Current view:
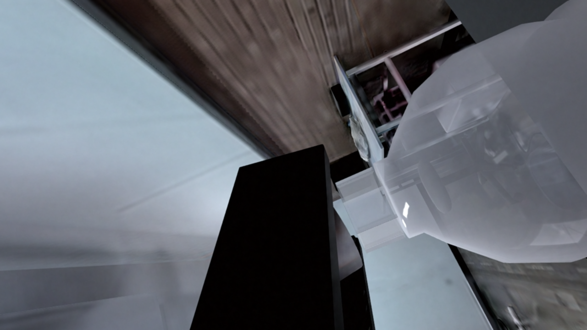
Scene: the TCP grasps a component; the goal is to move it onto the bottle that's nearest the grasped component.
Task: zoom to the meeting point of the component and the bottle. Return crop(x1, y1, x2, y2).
crop(260, 170, 420, 330)
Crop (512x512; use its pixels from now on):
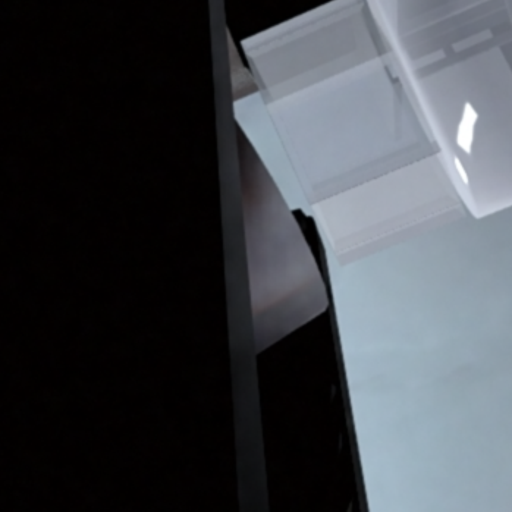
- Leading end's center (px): (240, 171)
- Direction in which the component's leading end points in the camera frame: [0.87, -0.48, 0.12]
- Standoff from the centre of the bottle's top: 6 mm
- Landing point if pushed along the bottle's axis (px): (289, 150)
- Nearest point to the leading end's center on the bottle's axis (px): (243, 169)
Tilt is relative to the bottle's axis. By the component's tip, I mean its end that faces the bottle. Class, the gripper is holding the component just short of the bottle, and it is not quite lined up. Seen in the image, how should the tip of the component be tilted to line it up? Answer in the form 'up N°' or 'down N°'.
down 8°
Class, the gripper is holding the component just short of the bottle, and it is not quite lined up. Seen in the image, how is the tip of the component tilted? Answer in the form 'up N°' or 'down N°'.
up 8°
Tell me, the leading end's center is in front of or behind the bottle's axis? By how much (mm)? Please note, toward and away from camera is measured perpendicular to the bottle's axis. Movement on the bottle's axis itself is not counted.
Unclear from this view: probably between 16 mm in front and 0 mm. I'd look again from closer, or from another side.
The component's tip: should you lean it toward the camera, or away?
toward
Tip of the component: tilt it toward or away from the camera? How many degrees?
Toward, 14°
